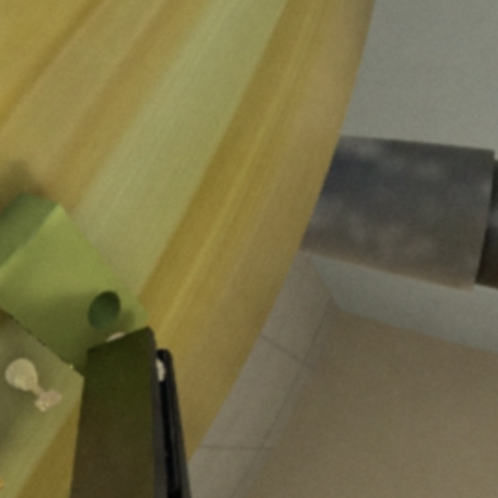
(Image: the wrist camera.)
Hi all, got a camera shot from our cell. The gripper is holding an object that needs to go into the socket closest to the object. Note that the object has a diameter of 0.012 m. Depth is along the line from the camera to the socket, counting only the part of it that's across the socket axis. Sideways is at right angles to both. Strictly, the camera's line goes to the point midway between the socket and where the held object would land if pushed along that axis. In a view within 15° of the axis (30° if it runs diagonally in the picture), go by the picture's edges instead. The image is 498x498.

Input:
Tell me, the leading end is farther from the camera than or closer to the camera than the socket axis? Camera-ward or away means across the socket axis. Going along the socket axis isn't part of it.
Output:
farther
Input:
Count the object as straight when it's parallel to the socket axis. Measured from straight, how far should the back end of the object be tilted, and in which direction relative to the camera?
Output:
8°, away from the camera
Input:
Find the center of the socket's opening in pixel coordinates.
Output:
[104, 310]
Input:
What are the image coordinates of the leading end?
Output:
[117, 348]
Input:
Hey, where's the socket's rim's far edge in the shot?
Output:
[116, 317]
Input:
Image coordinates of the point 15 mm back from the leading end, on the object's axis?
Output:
[142, 364]
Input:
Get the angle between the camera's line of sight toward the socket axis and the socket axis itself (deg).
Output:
45
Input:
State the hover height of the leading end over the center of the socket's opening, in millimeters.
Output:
3
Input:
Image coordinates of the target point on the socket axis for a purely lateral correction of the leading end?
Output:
[110, 313]
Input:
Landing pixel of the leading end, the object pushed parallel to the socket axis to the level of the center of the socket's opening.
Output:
[111, 344]
